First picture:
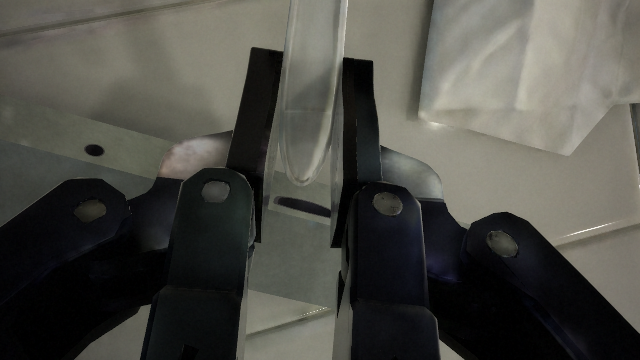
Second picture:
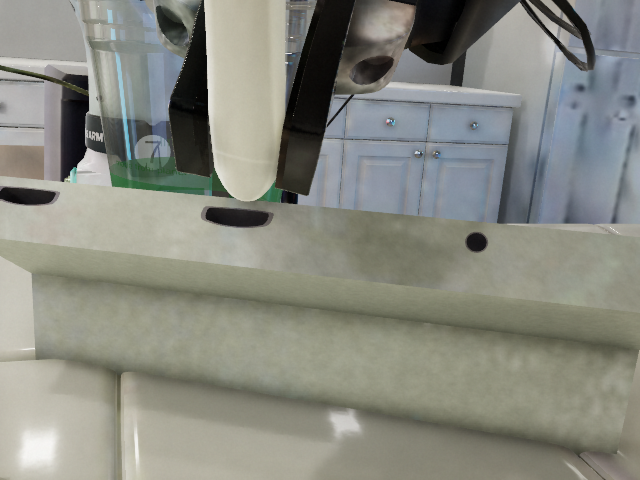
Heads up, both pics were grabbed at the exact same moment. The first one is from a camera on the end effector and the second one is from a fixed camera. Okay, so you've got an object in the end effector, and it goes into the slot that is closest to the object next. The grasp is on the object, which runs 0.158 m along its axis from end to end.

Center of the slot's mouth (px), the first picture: (305, 206)
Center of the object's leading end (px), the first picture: (300, 184)
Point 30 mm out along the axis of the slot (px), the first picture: (347, 115)
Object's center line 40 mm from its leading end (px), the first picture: (316, 40)
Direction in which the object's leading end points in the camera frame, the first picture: [-0.10, 0.75, 0.65]
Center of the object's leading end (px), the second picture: (245, 198)
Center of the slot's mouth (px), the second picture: (236, 217)
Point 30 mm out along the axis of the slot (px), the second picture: (194, 157)
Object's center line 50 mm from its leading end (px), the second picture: (245, 63)
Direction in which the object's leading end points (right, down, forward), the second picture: [-0.11, 0.34, 0.94]
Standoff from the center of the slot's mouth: 8 mm
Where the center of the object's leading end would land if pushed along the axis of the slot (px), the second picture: (254, 212)
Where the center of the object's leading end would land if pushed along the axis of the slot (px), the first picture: (290, 207)
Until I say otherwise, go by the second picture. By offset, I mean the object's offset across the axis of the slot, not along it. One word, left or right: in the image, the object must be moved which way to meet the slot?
left
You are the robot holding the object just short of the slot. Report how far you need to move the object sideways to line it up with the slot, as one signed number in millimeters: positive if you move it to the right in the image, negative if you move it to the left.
-4 mm
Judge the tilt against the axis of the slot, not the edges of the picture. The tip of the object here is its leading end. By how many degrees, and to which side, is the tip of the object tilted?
14° to the left
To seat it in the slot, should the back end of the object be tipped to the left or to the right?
left
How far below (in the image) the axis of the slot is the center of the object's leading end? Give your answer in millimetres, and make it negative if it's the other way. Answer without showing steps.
-1
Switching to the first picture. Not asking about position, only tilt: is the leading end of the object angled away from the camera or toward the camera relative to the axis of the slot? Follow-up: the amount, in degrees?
Away, 5°
